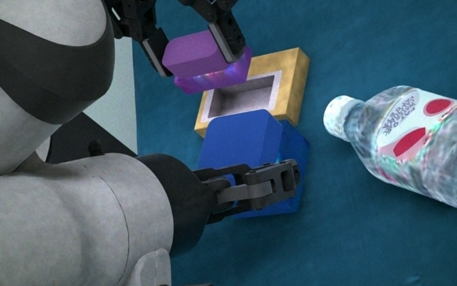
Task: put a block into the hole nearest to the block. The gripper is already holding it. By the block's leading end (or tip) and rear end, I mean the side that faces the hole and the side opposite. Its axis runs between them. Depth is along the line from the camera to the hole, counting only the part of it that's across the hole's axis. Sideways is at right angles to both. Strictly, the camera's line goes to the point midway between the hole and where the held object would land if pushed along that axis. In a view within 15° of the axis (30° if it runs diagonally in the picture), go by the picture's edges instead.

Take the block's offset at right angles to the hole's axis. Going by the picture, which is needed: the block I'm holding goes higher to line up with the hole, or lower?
lower
